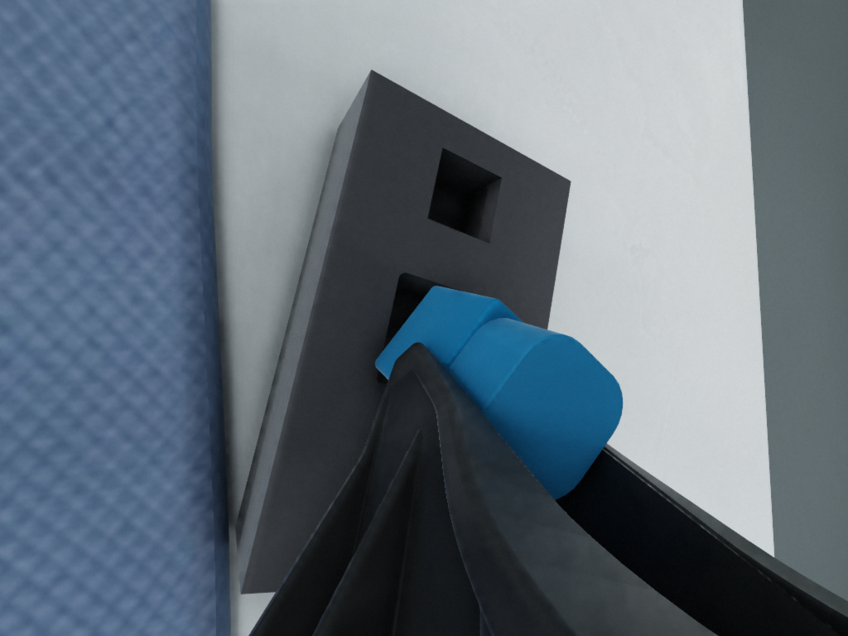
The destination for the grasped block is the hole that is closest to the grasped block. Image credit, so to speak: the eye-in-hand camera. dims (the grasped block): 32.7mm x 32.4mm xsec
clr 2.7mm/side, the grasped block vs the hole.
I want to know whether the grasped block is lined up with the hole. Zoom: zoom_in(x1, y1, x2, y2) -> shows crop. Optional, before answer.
zoom_in(290, 120, 690, 520)
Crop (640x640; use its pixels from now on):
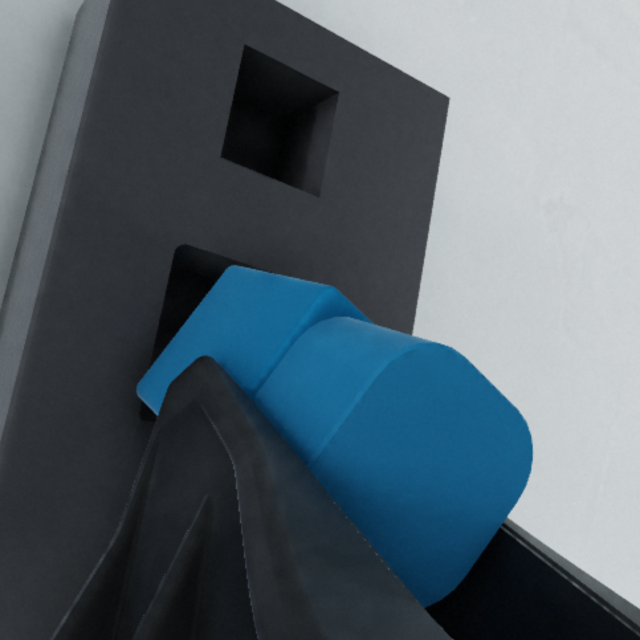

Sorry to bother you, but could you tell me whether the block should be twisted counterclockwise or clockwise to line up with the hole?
Counterclockwise

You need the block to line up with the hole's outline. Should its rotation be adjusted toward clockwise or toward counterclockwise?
It should be adjusted toward counterclockwise.

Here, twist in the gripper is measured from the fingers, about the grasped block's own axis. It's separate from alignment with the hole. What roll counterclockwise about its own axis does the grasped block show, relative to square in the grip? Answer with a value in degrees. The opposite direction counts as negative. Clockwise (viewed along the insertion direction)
-15

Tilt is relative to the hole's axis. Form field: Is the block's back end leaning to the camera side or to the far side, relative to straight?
The back end leans 6° to the camera side.

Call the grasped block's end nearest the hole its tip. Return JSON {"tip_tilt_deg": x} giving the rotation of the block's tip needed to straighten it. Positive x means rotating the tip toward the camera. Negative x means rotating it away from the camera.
{"tip_tilt_deg": 6}

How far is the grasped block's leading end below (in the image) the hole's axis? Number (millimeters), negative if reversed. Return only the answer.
4

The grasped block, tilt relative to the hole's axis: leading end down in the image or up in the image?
Up

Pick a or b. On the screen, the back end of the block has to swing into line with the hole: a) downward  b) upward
b

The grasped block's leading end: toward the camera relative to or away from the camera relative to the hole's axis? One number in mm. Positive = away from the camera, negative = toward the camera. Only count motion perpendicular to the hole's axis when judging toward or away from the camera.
-2

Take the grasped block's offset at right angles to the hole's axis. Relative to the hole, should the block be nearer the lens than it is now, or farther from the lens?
Farther
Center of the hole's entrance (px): (237, 351)
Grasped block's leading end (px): (241, 372)
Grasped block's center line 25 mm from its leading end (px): (297, 405)
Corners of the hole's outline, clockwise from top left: (176, 240), (323, 289), (293, 452), (136, 423)
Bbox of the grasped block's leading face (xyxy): [131, 260, 339, 477]
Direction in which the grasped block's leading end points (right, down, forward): [-0.34, -0.14, 0.93]
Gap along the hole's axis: 6 mm
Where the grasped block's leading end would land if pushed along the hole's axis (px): (227, 371)
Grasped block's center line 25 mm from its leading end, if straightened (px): (314, 378)
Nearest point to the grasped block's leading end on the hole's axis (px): (251, 351)
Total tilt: 12 degrees
